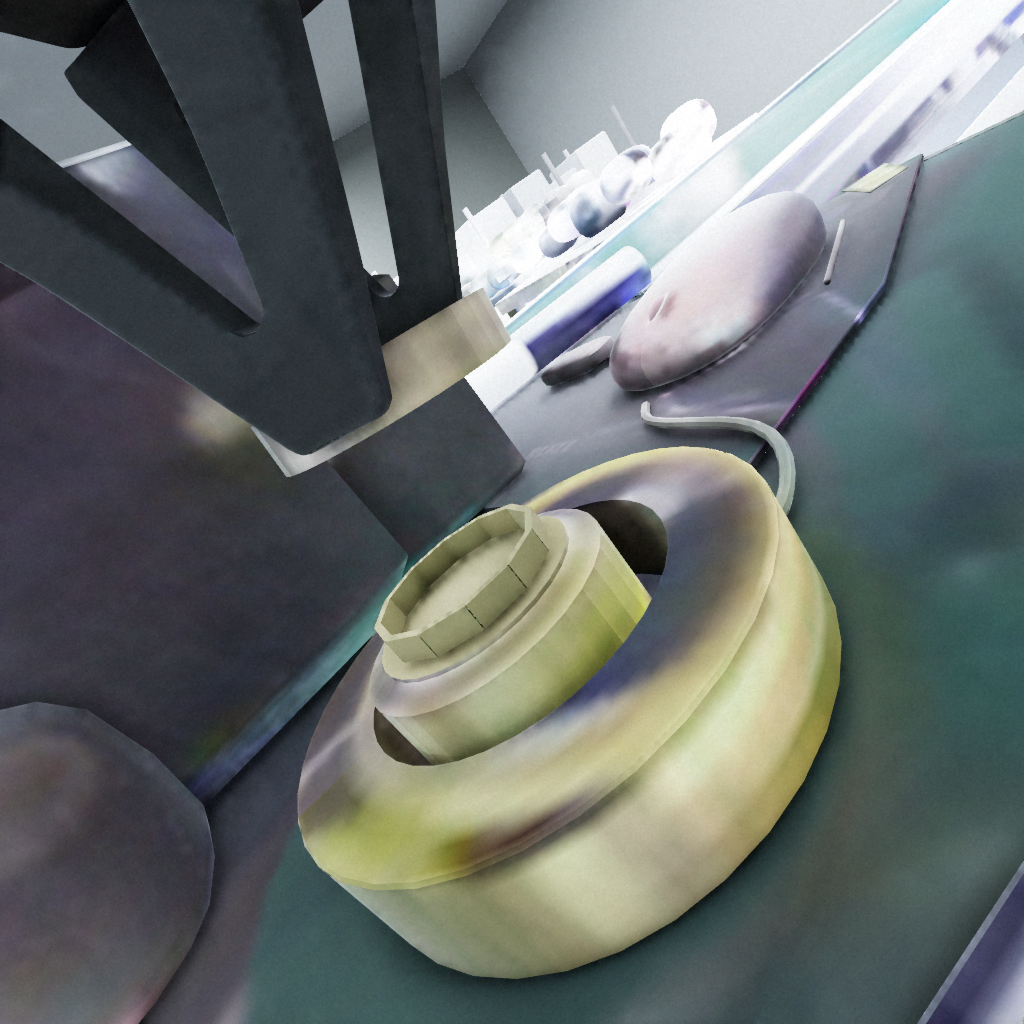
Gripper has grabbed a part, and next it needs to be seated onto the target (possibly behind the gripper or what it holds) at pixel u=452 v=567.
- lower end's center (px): (399, 405)
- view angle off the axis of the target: 71 deg
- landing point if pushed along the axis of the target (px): (503, 536)
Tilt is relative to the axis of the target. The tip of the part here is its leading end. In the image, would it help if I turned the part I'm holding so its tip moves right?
Yes
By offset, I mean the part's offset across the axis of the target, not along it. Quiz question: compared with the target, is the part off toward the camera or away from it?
Toward it
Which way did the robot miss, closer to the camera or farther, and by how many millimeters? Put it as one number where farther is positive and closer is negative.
-4.2 mm
